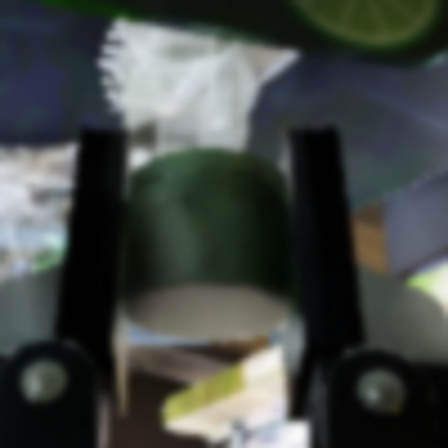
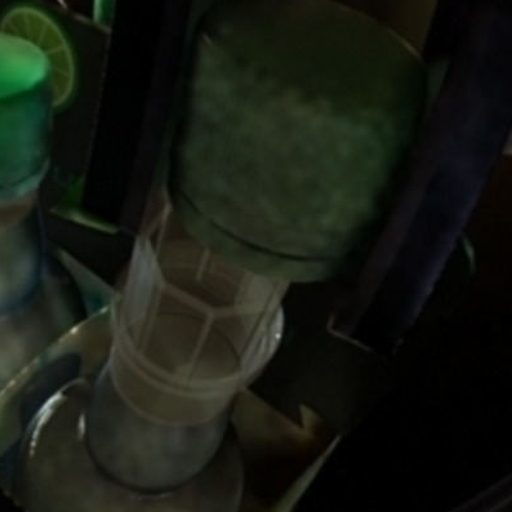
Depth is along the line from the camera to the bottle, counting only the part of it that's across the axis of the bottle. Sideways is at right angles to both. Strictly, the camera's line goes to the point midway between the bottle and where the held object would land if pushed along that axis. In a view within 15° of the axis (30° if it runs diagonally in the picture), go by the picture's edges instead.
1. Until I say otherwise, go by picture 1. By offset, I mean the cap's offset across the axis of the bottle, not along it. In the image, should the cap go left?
Yes

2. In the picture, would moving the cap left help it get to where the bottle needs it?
Yes

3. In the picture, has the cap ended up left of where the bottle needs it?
No

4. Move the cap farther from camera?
Yes

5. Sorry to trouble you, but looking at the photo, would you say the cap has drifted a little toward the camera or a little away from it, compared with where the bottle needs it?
toward
